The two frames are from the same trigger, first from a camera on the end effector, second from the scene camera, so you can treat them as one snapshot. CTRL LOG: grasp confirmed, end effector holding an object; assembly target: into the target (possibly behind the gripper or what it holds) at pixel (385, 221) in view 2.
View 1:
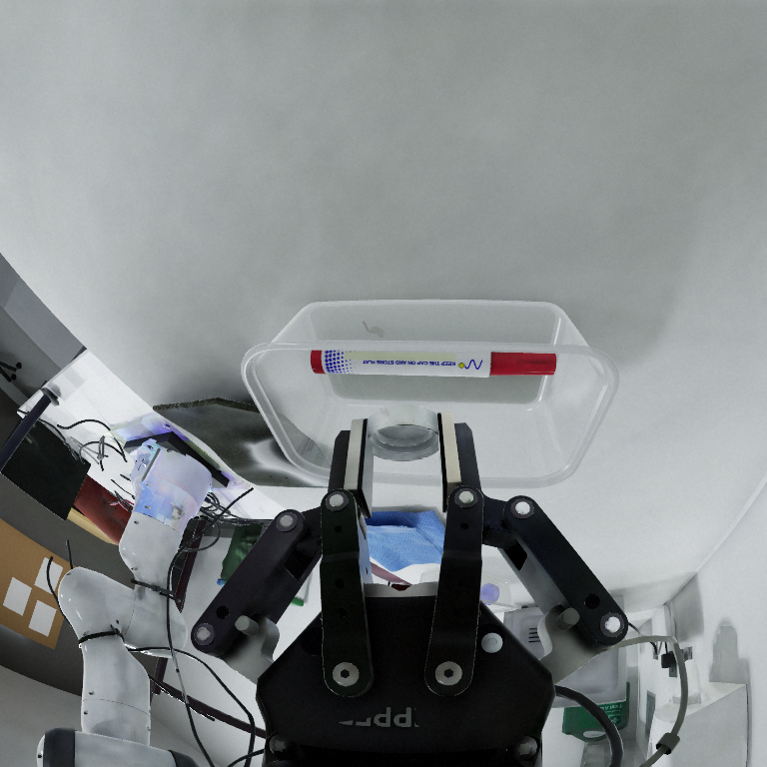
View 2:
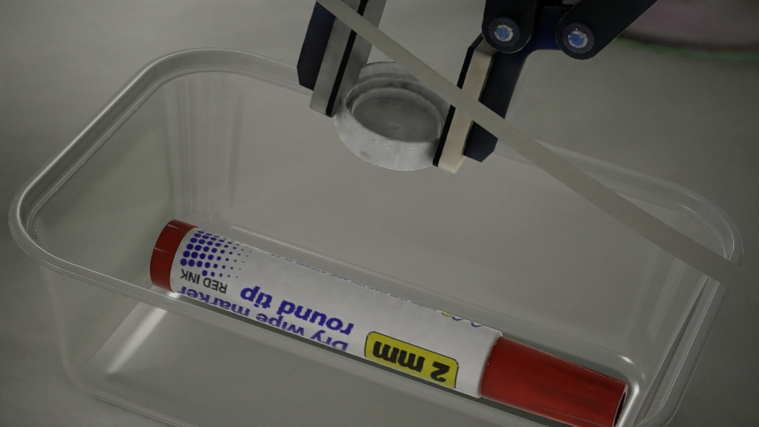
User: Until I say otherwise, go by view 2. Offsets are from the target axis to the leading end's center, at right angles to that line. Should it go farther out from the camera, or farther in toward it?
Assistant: Farther in toward the camera, 24.6 mm.

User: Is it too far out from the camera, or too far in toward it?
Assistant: Too far out from the camera, 24.6 mm.

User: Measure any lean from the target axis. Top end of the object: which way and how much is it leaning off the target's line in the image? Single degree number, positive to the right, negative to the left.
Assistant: 5°

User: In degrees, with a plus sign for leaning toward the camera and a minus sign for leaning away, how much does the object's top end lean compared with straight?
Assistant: +7°
